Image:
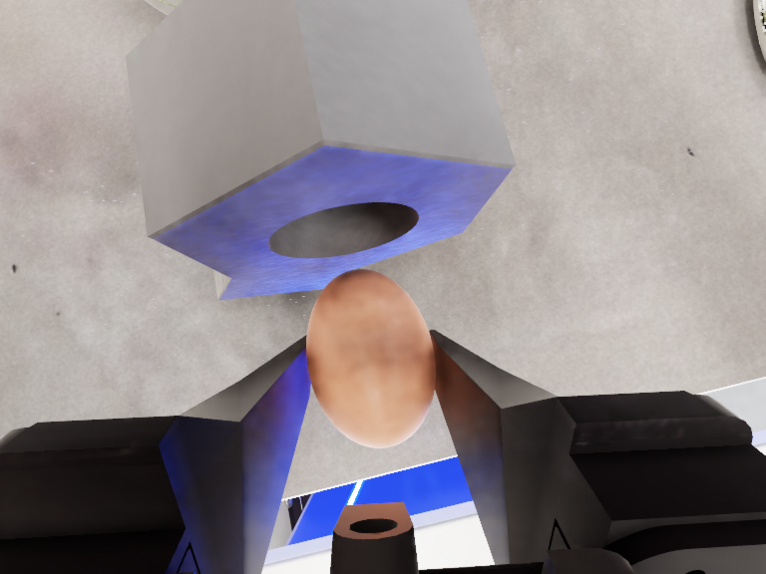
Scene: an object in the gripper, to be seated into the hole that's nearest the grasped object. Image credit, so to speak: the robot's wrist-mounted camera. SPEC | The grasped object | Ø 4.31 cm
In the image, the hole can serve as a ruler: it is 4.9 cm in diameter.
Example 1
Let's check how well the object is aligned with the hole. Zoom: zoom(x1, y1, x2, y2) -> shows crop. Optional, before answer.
zoom(150, 140, 570, 560)
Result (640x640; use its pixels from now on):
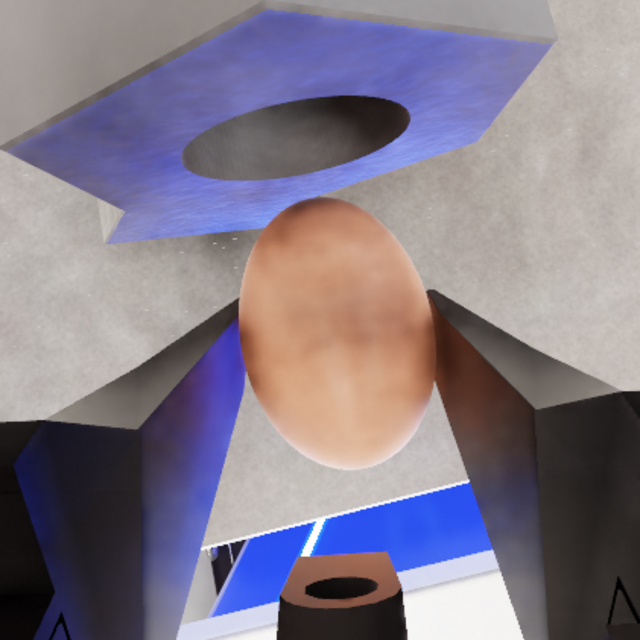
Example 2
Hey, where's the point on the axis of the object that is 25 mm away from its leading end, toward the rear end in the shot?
[332, 306]
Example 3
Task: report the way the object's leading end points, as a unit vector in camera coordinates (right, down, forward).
[-0.21, -0.98, -0.03]
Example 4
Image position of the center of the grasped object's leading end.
[308, 198]
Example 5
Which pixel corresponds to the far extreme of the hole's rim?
[304, 174]
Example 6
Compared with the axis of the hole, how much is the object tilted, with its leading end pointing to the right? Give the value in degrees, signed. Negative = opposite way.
0
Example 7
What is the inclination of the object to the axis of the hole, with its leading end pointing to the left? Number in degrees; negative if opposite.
0
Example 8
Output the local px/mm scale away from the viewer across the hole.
1.5
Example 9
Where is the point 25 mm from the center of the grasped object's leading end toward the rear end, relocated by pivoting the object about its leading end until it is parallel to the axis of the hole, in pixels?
[331, 308]
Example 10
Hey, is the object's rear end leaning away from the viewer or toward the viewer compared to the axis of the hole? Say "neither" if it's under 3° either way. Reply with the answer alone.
Away
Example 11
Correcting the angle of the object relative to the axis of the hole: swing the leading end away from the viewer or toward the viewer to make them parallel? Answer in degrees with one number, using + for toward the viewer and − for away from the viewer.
-11
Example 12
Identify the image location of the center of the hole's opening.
[298, 145]
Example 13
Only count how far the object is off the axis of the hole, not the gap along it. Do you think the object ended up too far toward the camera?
No
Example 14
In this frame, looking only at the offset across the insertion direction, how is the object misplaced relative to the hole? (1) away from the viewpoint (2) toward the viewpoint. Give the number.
1
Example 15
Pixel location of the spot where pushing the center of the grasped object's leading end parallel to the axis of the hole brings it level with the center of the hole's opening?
[299, 155]
